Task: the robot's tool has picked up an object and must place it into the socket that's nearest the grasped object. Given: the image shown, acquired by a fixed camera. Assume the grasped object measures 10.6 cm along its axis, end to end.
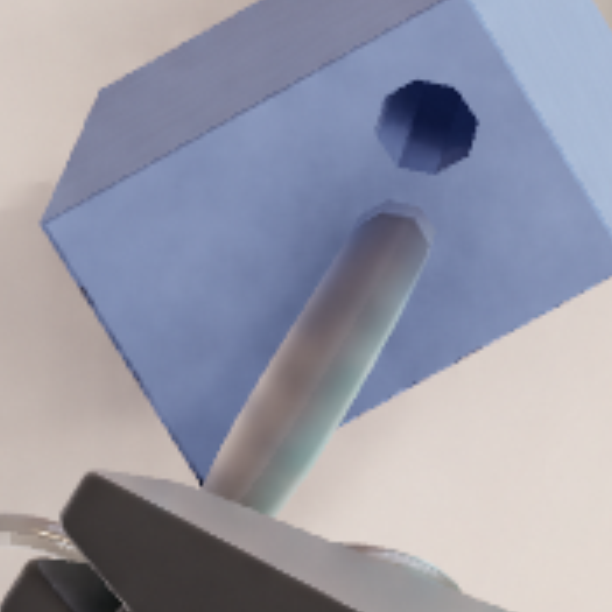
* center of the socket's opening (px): (427, 126)
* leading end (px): (394, 237)
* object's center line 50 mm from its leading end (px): (277, 415)
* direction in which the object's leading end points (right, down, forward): [0.20, -0.26, 0.94]
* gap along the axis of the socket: 4 mm
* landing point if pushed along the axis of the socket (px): (400, 220)

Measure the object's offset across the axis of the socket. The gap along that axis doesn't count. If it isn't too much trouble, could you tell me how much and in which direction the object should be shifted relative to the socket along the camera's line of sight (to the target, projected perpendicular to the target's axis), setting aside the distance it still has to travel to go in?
7 mm toward the camera

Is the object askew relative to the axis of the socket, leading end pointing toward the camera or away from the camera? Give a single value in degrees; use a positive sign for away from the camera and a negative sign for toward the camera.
1
